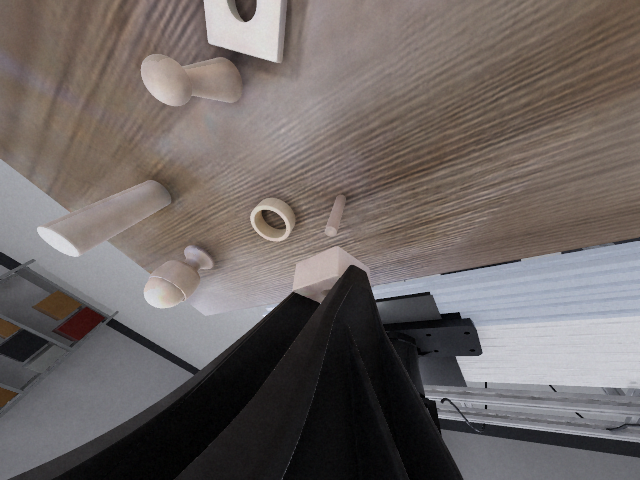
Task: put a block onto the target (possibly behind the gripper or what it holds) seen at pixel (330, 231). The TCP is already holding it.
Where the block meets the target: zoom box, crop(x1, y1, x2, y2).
crop(280, 170, 410, 300)
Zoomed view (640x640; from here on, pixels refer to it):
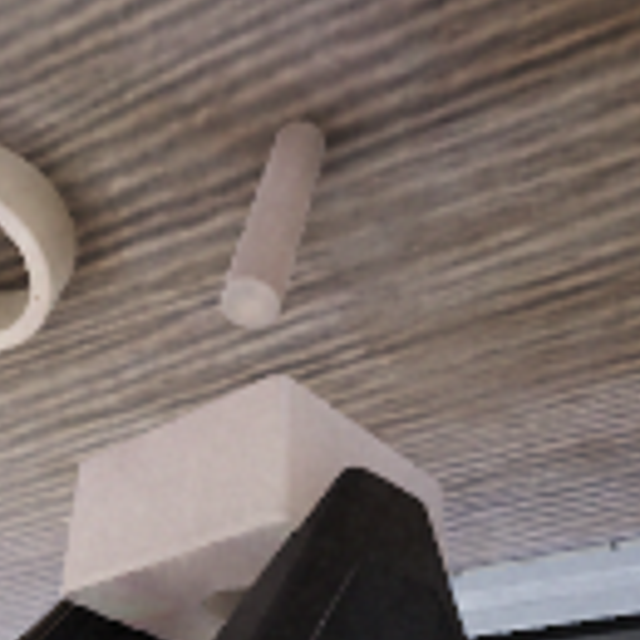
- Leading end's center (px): [259, 474]
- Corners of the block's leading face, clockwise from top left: [73, 464], [281, 369], [446, 485], [242, 552]
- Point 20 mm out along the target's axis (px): [220, 398]
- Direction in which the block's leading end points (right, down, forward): [0.06, -0.81, 0.59]
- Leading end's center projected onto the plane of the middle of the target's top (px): [300, 307]
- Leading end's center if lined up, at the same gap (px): [198, 468]
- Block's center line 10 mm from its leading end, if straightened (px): [242, 543]
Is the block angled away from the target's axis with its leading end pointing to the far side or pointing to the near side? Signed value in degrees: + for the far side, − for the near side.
-14
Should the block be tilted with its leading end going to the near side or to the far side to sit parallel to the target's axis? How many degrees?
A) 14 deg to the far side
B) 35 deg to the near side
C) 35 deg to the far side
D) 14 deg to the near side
A
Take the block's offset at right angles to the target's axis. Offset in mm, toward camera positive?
1.8 mm
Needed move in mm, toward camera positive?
-1.8 mm
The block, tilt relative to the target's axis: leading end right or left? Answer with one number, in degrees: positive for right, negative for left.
-11
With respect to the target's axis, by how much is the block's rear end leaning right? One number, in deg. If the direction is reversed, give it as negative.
11
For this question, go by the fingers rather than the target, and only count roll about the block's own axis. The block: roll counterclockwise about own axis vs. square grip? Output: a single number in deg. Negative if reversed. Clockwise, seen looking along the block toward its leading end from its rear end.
0
